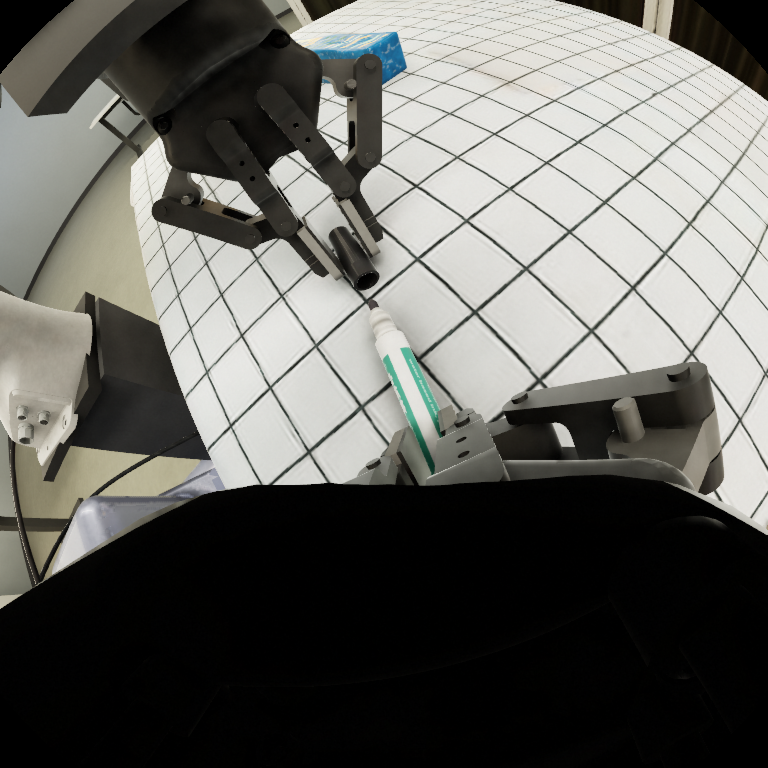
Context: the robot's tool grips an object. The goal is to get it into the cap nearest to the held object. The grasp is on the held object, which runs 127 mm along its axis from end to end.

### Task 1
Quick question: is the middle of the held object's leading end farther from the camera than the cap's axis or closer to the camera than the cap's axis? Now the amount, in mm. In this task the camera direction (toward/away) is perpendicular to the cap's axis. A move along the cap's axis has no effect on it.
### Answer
Closer, 3 mm

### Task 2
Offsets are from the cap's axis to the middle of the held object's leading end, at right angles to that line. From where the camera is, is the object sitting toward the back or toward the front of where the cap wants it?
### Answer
front

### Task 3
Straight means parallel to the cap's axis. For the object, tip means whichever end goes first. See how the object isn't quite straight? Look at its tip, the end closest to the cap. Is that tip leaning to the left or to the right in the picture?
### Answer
Right

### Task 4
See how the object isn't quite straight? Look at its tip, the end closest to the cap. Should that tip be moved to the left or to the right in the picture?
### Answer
Left

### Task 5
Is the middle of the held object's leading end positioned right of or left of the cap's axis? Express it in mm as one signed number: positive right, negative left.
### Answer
-3

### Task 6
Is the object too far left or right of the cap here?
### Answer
left

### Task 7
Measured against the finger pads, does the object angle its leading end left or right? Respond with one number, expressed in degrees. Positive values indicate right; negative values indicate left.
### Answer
0
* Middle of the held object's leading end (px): (370, 299)
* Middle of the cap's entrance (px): (367, 281)
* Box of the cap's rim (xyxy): [356, 273, 377, 288]
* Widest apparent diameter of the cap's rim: 22 px
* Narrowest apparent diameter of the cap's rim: 13 px
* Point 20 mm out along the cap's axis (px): (382, 307)
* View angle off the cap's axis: 53 degrees
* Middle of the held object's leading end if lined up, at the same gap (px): (377, 298)
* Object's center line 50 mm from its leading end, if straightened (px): (415, 378)
